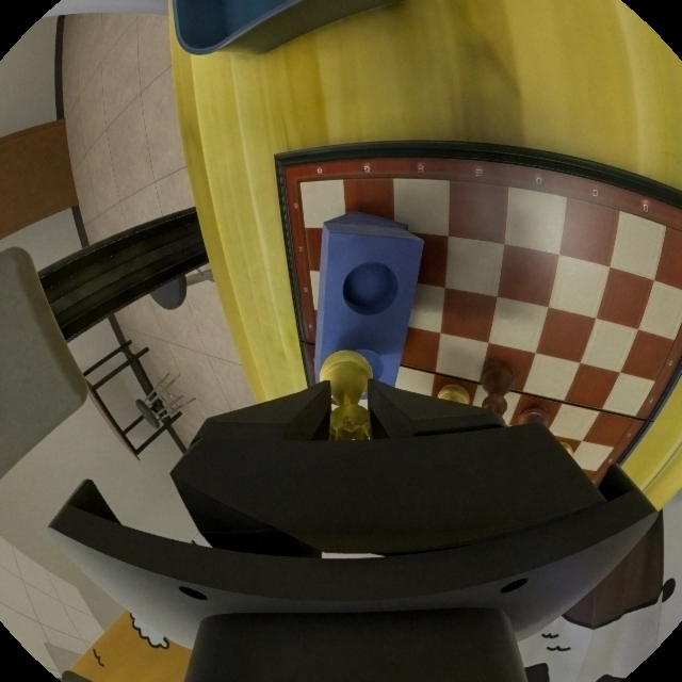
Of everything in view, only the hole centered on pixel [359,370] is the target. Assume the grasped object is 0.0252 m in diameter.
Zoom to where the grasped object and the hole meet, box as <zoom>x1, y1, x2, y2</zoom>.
<zoom>220, 250, 460, 490</zoom>
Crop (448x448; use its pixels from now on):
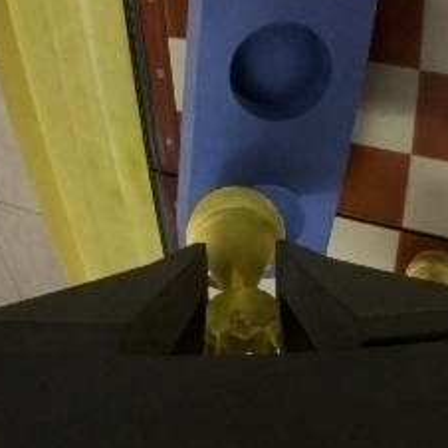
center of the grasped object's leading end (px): x=234, y=221
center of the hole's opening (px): x=260, y=224
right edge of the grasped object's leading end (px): x=277, y=210
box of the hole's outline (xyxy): [214, 184, 305, 260]
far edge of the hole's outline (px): x=270, y=258
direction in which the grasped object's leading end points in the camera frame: [-0.04, -0.54, 0.84]
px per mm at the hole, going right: 3.3
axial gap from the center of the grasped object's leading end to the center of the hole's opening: 17.0 mm
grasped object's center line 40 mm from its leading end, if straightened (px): x=262, y=329
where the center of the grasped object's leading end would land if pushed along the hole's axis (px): x=225, y=187
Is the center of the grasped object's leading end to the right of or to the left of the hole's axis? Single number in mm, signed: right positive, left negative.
-7.0
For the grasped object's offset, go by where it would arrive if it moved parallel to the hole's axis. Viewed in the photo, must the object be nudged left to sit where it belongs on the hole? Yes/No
No
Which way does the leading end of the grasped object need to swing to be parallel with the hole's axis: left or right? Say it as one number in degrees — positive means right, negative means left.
-6
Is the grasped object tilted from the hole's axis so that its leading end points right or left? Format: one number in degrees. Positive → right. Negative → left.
6
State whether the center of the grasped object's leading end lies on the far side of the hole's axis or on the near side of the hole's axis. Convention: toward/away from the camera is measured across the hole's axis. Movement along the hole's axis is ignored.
near side
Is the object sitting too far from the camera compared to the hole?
No
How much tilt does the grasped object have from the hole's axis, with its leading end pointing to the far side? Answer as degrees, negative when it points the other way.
-1
